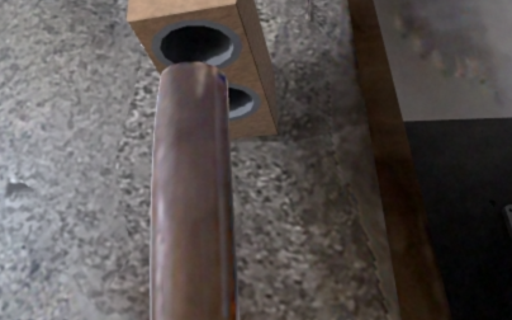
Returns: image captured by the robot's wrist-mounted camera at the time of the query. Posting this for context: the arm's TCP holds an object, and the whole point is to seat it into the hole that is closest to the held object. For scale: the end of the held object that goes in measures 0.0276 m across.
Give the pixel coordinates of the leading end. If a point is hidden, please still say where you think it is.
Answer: x=193, y=79
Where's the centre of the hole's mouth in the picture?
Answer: x=196, y=48
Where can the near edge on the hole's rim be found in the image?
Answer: x=197, y=25
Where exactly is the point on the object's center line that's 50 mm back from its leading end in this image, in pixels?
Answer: x=191, y=205
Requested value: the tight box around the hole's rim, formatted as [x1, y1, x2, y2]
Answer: [159, 25, 233, 68]
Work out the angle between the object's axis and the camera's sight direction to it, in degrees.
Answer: 58°
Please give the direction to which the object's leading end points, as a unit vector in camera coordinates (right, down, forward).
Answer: [0.02, -0.87, 0.50]
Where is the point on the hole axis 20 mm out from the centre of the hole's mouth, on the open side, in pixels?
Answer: x=195, y=91
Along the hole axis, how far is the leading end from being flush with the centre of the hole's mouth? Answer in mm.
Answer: 15.5 mm
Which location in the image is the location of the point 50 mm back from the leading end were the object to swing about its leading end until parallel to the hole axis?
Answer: x=190, y=205
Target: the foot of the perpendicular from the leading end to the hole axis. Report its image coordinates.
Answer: x=195, y=81
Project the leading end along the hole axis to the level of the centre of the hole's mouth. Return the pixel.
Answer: x=194, y=46
